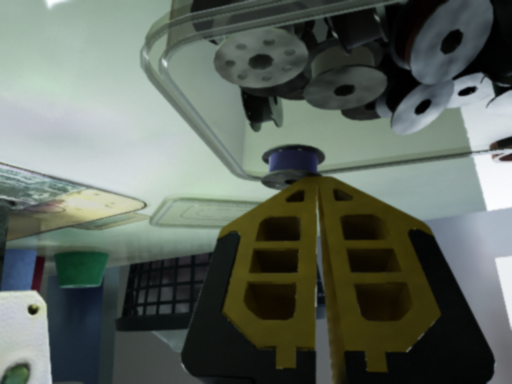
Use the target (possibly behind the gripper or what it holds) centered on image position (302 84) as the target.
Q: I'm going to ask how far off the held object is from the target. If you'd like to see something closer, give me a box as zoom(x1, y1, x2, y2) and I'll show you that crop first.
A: zoom(200, 30, 390, 220)
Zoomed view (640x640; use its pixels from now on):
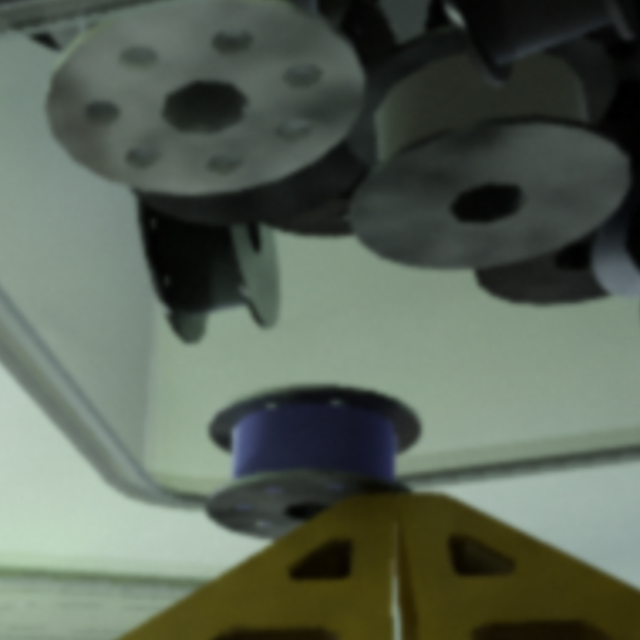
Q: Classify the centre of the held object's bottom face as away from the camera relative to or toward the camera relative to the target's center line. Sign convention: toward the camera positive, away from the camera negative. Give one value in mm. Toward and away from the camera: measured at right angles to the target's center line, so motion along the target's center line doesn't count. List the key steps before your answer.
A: Leading end at (314, 427), target at (346, 183)
Gap along the axis ≈ 22.6 mm
Pushed straight on, it lands at (295, 223)
Its miss has a component of 33.5 px away from the camera
Scale that way ≈ 5.18 px/mm
Offset = 33.5 / 5.18 = 6.5 mm
=> -6.5
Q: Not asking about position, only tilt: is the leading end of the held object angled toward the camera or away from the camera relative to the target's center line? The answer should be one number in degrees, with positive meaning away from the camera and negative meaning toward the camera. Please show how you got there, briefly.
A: If it were straight, the held object would be seen about 69° from end-on
It's seen about 68° from end-on
Its rear end leans 69 - 68 = 1° toward the camera, so its leading end points away from the camera
=> 1
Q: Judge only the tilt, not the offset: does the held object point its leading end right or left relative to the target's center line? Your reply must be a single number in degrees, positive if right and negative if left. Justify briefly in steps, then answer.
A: Leading end at (314, 427)
10 mm back along its center line: (312, 524)
If it were straight, that would be at (323, 524)
The difference has a component of 10.1 px left
At about 10.42 px/mm, that's 10.1 / 10.42 = 1.0 mm
Its rear end leans asin(1.0 / 10) = 6° that way, so its leading end points right
=> 6
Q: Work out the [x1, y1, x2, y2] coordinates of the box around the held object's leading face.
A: [208, 384, 421, 464]
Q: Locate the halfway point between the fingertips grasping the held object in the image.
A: (394, 524)
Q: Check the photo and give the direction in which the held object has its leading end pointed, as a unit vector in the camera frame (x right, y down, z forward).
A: [0.04, -0.96, 0.29]
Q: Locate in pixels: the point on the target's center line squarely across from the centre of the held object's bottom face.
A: (369, 396)
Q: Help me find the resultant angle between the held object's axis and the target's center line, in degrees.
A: 6°
